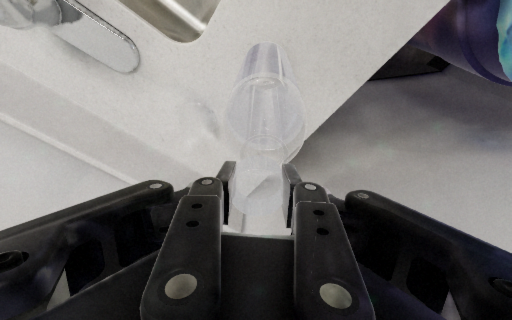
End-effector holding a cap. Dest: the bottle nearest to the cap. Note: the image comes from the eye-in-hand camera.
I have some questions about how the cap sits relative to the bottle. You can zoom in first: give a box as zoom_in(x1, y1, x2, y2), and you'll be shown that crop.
zoom_in(190, 110, 310, 230)
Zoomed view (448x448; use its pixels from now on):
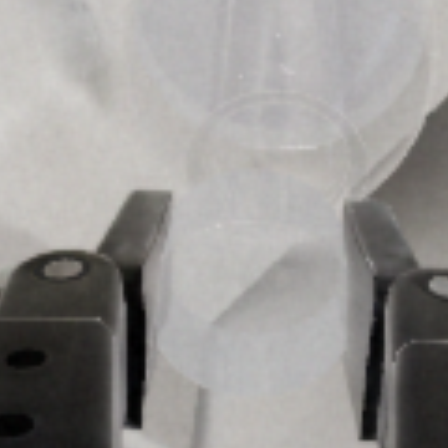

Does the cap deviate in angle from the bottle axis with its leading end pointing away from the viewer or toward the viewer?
Away

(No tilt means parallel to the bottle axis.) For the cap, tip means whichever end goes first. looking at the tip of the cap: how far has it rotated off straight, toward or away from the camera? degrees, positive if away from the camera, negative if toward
+12°

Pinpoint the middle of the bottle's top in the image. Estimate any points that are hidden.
[276, 175]

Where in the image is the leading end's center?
[254, 254]

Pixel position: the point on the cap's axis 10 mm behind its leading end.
[252, 286]

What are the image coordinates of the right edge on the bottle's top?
[368, 179]

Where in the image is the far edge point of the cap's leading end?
[251, 334]

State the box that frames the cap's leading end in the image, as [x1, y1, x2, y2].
[161, 168, 347, 334]

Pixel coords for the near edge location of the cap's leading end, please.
[257, 168]

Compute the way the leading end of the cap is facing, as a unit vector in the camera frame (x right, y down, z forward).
[0.03, -0.39, 0.92]

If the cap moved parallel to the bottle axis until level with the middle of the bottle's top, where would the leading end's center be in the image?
[258, 172]

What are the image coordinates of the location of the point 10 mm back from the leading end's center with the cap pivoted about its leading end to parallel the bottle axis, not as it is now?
[251, 297]
